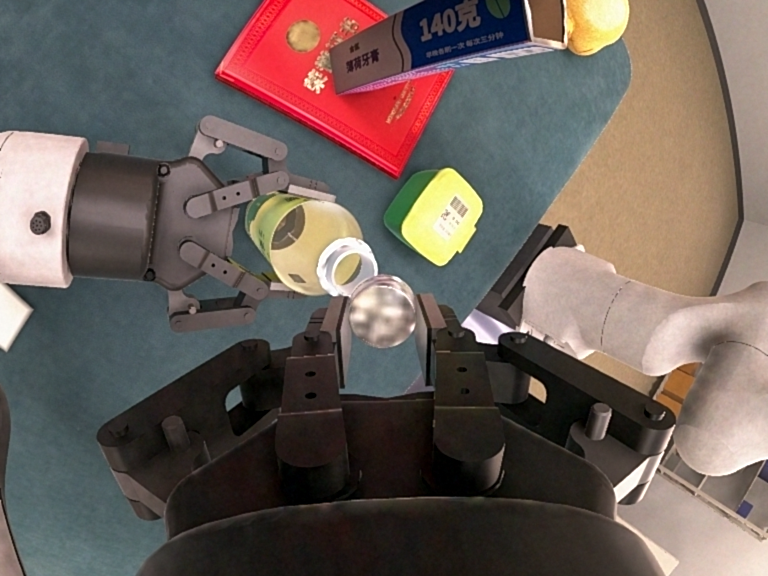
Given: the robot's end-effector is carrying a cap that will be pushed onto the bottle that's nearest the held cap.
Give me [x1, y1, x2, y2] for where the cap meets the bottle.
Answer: [280, 220, 450, 390]
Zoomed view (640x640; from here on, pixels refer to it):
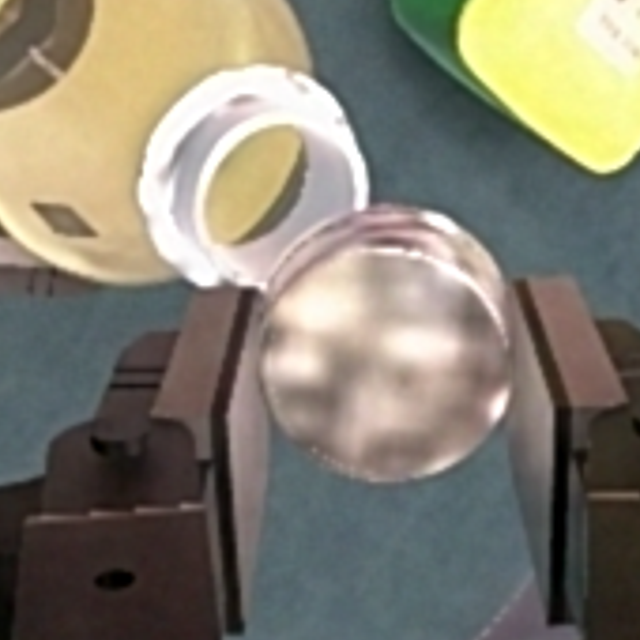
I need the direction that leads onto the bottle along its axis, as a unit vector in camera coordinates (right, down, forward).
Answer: [-0.46, -0.30, 0.84]
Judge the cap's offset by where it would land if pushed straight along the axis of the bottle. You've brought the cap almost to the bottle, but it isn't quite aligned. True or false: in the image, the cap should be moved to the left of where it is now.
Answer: False
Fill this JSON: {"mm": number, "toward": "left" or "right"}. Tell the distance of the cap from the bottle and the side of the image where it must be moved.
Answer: {"mm": 2.7, "toward": "right"}
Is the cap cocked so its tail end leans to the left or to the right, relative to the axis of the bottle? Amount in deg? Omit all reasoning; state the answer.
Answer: left, 26.4°
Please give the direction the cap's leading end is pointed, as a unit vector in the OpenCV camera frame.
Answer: [-0.01, -0.30, 0.96]
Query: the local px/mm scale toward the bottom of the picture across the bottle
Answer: 7.3
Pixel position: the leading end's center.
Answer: [385, 326]
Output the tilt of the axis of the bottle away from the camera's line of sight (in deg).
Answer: 28.3°
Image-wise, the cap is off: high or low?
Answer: Low
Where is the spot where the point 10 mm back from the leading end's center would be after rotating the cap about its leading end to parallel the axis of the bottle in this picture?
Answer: [428, 358]
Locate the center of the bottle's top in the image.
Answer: [282, 203]
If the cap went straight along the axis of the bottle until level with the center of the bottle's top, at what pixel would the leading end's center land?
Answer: [264, 236]
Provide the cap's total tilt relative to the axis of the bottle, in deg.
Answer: 26.5°
